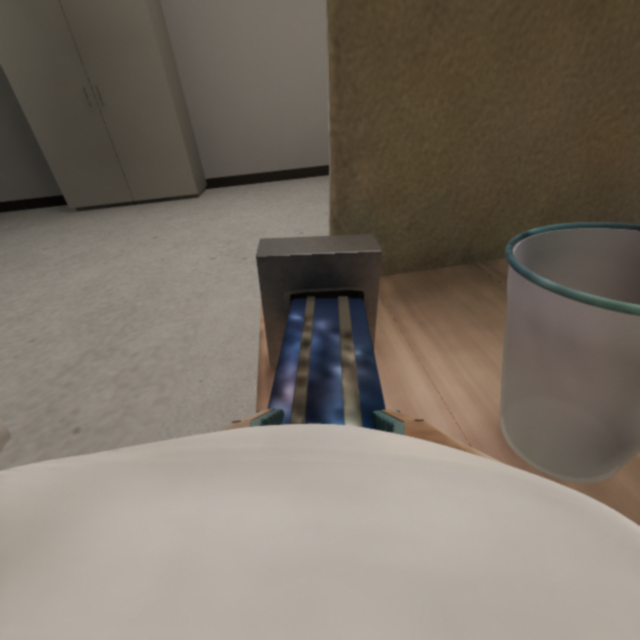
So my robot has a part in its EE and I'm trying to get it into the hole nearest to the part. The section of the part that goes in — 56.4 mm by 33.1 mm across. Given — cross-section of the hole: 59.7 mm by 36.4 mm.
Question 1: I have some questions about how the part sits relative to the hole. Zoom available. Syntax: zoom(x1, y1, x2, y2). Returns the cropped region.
zoom(230, 260, 460, 490)
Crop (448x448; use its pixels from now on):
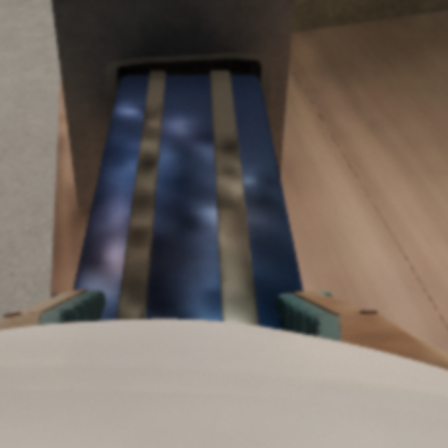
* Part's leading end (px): x=189, y=105
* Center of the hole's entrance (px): x=188, y=99
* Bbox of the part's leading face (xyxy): [120, 69, 258, 139]
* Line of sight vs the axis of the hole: 31°
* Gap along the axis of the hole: 4.7 mm
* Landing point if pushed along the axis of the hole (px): x=188, y=100
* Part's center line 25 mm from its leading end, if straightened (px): x=195, y=139
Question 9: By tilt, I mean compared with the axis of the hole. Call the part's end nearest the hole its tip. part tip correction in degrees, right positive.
-5
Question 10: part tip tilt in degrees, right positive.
5
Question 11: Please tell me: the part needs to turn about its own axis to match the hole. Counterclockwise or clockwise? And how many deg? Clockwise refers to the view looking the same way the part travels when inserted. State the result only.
0°
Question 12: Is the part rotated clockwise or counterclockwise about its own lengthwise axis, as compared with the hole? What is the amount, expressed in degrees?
0°
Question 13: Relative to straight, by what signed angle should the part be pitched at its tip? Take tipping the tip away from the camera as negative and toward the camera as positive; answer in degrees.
+4°
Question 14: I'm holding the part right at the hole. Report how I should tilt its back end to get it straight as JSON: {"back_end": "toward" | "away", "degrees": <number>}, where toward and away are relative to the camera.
{"back_end": "away", "degrees": 4}
